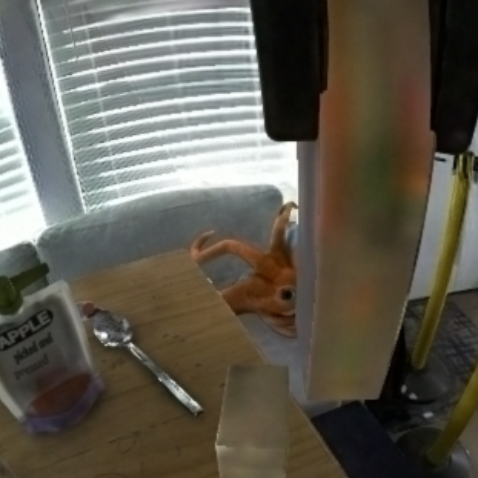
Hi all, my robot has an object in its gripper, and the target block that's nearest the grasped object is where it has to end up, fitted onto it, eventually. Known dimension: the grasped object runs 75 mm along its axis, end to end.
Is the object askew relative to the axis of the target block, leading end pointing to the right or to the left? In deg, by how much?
left, 0.6°
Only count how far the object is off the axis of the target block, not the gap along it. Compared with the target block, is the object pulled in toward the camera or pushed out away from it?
Pushed out
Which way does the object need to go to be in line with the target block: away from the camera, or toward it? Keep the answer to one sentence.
It needs to go toward the camera.
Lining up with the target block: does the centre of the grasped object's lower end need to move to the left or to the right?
left
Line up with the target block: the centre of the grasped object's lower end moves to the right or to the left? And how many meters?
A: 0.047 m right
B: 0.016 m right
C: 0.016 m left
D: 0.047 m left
C
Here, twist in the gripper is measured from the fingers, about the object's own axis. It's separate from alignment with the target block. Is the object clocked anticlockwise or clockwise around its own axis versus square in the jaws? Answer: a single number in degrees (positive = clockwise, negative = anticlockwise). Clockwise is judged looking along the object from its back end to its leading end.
-3.1
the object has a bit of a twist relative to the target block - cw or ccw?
ccw
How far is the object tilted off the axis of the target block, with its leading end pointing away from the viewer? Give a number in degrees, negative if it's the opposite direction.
2.2
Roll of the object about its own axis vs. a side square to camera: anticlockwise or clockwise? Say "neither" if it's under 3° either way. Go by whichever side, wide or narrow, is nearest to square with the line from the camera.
anticlockwise
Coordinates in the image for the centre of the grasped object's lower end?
(333, 356)
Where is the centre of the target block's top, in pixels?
(255, 401)
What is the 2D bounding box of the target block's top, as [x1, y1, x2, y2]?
[214, 362, 289, 450]
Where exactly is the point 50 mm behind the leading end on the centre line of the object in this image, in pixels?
(357, 108)
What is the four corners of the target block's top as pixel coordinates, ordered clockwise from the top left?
(228, 362), (289, 363), (289, 450), (214, 446)
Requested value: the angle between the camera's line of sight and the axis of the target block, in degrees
41.4°
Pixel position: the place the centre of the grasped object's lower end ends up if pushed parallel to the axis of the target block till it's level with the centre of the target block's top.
(329, 385)
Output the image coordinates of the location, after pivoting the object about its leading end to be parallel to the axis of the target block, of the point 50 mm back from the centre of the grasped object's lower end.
(351, 106)
